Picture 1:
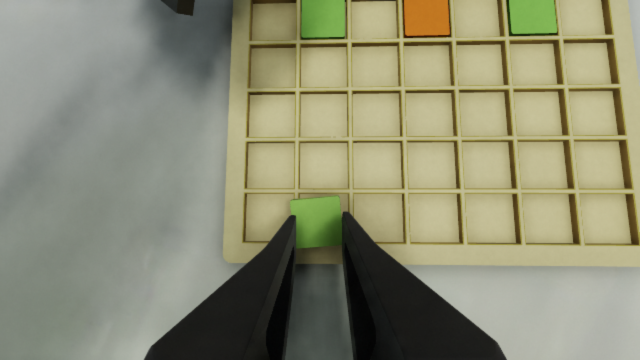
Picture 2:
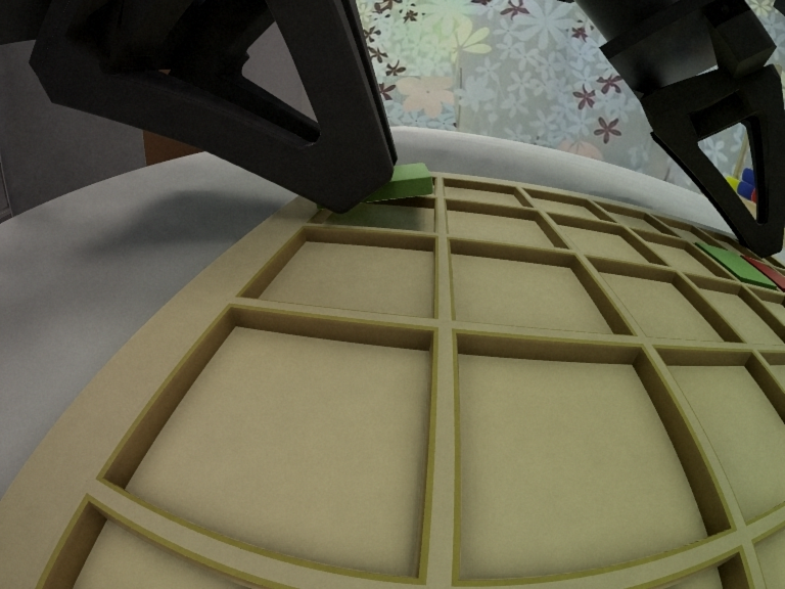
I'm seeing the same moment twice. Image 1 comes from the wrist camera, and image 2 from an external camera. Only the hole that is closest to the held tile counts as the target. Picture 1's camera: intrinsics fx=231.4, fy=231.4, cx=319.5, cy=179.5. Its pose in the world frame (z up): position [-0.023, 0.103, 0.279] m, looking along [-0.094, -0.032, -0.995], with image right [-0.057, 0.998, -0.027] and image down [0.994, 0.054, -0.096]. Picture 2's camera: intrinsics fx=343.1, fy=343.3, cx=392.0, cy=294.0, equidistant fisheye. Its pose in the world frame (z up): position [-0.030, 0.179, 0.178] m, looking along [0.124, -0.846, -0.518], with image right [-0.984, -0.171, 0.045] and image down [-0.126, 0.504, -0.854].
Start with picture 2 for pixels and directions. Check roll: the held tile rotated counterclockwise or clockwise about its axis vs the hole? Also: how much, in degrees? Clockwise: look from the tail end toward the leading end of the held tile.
counterclockwise, 5 degrees
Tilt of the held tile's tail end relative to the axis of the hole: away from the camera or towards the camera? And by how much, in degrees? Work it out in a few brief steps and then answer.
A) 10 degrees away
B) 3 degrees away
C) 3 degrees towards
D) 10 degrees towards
If it were straight, the held tile would be seen about 76° from end-on
It's seen about 79° from end-on
Its tail end leans 79 - 76 = 3° away from the camera, so its leading end points towards the camera
=> B
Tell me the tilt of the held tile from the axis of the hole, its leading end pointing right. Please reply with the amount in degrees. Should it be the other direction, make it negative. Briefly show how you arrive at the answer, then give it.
Leading end at [377, 190]
10 mm back along its center line: [371, 149]
If it were straight, that would be at [379, 149]
The difference has a component of 7.5 px left
At about 4.3 px/mm, that's 7.5 / 4.3 = 1.7 mm
Its tail end leans asin(1.7 / 10) = 10° that way, so its leading end points right
=> 10
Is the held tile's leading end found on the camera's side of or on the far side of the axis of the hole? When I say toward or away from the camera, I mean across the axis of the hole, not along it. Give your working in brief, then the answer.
Leading end at [377, 190], hole at [380, 207]
Gap along the axis ≈ 3.3 mm
Pushed straight in, it lands at [377, 203]
Its miss has a component of 3.9 px away from the camera
Scale that way ≈ 1.17 px/mm
Offset = 3.9 / 1.17 = 3.3 mm
=> far side
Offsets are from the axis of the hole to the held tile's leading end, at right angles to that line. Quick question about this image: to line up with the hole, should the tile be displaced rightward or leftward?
It should be displaced rightward.
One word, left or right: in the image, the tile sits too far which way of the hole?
left
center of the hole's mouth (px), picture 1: [323, 217]
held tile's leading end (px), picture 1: [317, 220]
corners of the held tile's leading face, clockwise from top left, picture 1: [290, 199], [339, 194], [343, 242], [296, 246]
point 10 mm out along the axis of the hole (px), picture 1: [323, 219]
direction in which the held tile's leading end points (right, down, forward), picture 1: [0.05, -0.09, 0.99]
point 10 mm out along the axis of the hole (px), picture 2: [382, 165]
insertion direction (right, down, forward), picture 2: [-0.04, 0.85, 0.52]
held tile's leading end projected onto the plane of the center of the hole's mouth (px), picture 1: [317, 220]
